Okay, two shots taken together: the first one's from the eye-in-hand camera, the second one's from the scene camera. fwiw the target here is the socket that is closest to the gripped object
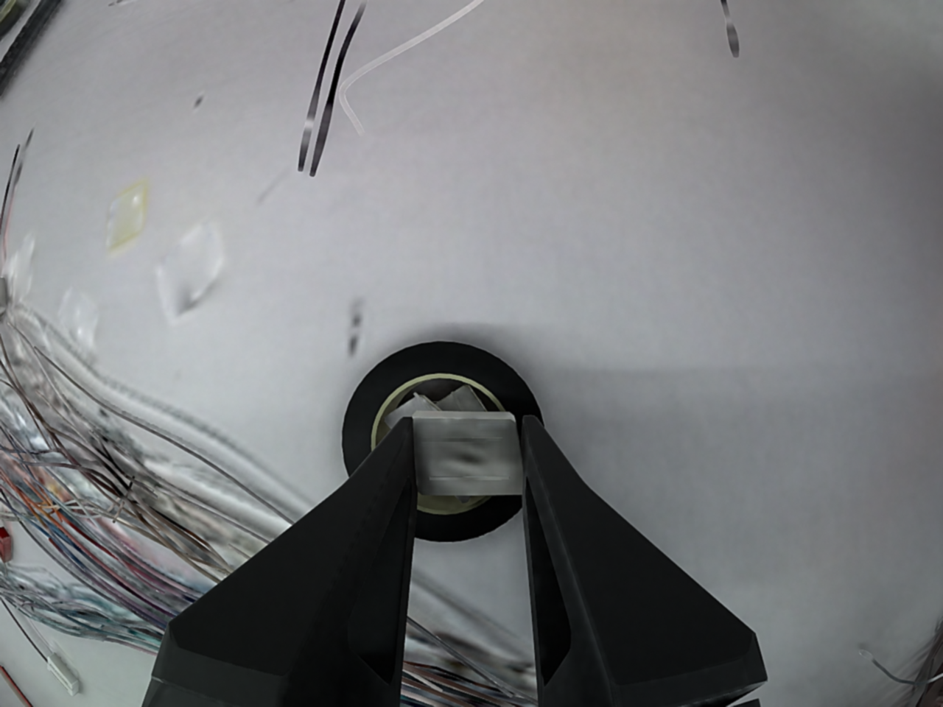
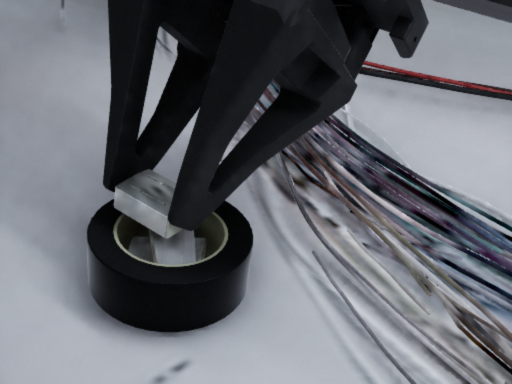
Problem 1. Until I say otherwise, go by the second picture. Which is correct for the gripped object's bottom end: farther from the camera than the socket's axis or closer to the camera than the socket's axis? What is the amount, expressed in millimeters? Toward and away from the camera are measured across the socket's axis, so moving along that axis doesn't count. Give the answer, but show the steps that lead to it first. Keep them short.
Leading end at (155, 212), socket at (171, 230)
Gap along the axis ≈ 3.9 mm
Pushed straight in, it lands at (154, 221)
Its miss has a component of 8.3 px farther from the camera
Scale that way ≈ 1.68 px/mm
Offset = 8.3 / 1.68 = 4.9 mm
Answer: Farther, 4.9 mm

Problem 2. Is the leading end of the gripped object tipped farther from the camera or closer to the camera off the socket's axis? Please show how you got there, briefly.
Leading end at (155, 212)
10 mm back along its center line: (158, 187)
If it were straight, that would be at (155, 188)
The difference has a component of 1.3 px farther from the camera
At about 1.59 px/mm, that's 1.3 / 1.59 = 0.8 mm
Its tail end leans asin(0.8 / 10) = 5° that way, so its leading end points closer to the camera
Answer: Closer

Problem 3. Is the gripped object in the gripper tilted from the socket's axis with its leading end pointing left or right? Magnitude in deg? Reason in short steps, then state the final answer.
Leading end at (155, 212)
10 mm back along its center line: (158, 187)
If it were straight, that would be at (155, 188)
The difference has a component of 2.4 px right
At about 2.96 px/mm, that's 2.4 / 2.96 = 0.8 mm
Its tail end leans asin(0.8 / 10) = 5° that way, so its leading end points left
Answer: Left, 5°
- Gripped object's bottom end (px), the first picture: (469, 447)
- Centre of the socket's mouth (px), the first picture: (441, 446)
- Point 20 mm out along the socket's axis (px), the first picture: (434, 460)
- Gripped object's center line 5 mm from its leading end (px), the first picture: (469, 453)
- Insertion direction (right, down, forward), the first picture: [0.02, 0.04, 1.00]
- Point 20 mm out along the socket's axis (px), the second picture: (173, 181)
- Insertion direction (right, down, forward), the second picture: [-0.11, 0.84, 0.54]
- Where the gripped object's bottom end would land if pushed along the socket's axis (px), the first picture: (470, 445)

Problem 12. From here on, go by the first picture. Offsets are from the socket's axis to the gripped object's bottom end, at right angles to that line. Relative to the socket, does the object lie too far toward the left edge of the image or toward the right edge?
It lies too far toward the right edge.

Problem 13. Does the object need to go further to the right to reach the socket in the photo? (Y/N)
N

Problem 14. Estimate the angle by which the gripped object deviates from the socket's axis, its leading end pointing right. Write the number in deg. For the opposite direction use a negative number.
0
